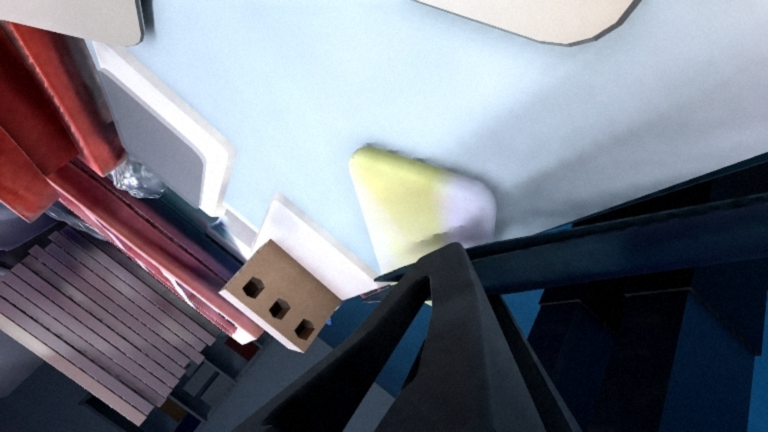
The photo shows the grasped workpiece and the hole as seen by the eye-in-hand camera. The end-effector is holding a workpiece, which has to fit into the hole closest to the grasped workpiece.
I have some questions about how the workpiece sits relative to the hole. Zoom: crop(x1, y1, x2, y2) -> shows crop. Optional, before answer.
crop(230, 200, 420, 390)
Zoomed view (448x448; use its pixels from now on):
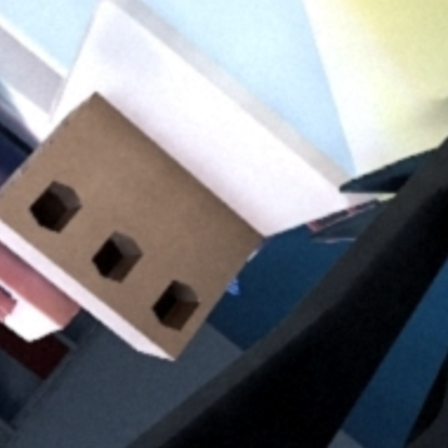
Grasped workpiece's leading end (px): (327, 211)
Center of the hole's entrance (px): (117, 257)
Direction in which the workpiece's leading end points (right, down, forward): [-0.64, 0.24, 0.73]
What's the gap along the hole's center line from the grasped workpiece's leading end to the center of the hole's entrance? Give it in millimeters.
Hard to tell when looking along the axis: about 115 to 144 mm. A look from the side would settle it.
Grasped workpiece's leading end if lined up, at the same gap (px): (332, 241)
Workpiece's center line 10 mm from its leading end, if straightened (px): (356, 207)
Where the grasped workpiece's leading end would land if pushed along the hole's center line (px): (115, 240)
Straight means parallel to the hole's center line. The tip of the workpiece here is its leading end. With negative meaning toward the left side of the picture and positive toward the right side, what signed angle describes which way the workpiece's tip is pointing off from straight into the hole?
-12°
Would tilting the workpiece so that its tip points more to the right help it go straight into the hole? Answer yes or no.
yes
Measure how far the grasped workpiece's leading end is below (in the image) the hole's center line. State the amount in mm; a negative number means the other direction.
-4.6
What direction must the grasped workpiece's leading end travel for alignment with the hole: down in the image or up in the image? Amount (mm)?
Down, 4.6 mm
